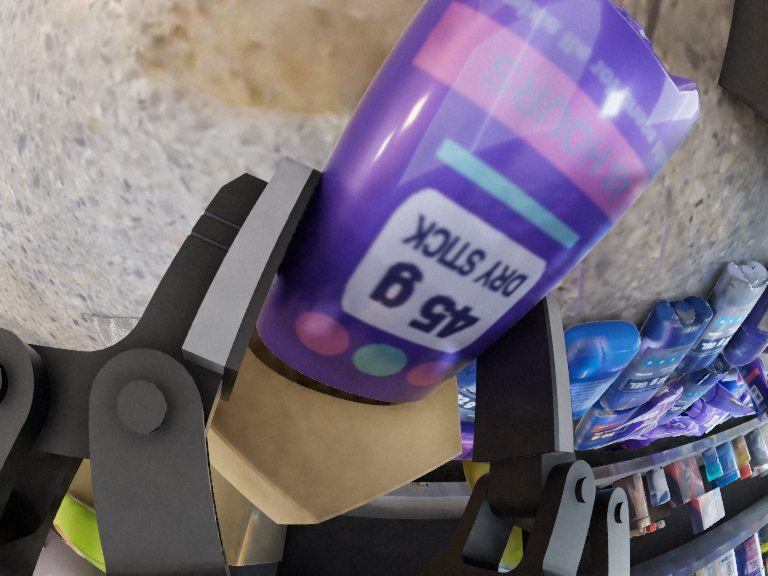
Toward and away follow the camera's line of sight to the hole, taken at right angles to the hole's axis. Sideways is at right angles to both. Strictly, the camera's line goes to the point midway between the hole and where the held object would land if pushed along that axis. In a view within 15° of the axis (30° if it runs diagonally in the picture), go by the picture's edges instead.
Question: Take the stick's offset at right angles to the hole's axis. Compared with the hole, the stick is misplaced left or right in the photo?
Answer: Right
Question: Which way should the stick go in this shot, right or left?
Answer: It should go left.
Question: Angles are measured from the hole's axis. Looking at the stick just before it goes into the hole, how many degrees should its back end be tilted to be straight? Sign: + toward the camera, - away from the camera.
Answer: +5°
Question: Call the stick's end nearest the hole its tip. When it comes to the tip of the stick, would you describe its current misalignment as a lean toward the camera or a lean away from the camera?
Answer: Toward
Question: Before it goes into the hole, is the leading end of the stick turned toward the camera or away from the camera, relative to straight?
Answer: toward
